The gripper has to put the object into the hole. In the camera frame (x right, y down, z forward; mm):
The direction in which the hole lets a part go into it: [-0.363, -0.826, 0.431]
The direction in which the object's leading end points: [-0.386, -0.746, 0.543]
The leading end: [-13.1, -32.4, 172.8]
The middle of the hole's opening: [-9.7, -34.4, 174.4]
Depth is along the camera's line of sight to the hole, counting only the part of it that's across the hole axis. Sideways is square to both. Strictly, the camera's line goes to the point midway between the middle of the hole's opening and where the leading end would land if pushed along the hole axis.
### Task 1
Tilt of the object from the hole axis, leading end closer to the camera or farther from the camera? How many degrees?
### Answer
Farther, 7°

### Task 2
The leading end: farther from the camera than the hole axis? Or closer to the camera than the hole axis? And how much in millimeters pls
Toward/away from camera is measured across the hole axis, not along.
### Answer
Closer, 1.4 mm

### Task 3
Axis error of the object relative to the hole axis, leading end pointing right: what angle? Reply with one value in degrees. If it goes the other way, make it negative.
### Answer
-3

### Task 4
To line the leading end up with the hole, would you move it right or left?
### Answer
Right
